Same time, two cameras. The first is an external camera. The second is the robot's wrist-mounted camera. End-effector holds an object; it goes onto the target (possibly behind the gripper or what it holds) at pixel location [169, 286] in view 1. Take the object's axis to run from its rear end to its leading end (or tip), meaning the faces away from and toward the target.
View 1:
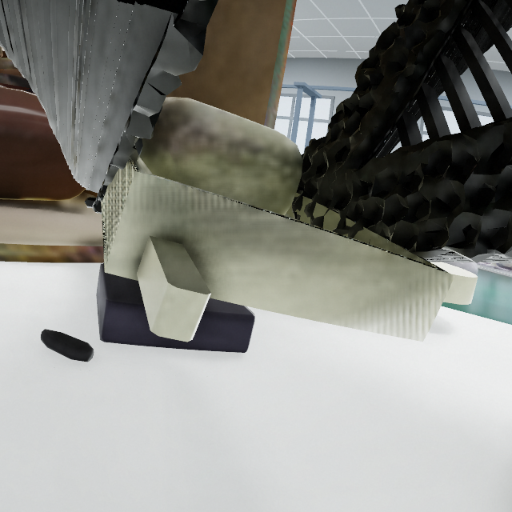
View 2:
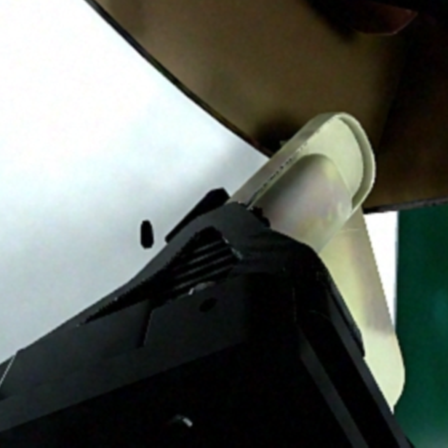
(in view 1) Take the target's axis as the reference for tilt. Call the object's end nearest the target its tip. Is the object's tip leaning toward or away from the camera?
It's leaning away from the camera.
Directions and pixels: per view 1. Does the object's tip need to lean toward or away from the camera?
It needs to lean toward the camera.
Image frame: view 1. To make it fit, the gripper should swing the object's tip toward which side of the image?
Right
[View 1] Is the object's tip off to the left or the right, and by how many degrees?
The left, 9°
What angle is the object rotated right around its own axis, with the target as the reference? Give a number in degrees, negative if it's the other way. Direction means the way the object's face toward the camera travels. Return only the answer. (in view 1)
1
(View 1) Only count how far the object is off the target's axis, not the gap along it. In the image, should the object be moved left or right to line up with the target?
Left
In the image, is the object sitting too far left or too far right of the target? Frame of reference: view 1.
Right
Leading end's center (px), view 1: [188, 196]
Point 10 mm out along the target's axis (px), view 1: [178, 233]
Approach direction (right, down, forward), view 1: [-0.16, 0.98, 0.12]
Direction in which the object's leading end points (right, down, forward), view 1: [-0.31, 0.92, 0.23]
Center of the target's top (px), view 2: [221, 240]
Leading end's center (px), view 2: [256, 237]
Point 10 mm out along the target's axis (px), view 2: [241, 237]
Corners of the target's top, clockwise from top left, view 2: [224, 184], [264, 243], [219, 298], [174, 237]
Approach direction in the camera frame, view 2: [-0.68, 0.18, 0.71]
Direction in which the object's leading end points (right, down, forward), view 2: [-0.66, -0.01, 0.75]
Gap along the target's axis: 16.9 mm
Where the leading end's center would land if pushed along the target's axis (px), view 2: [222, 242]
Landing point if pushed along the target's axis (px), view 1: [173, 287]
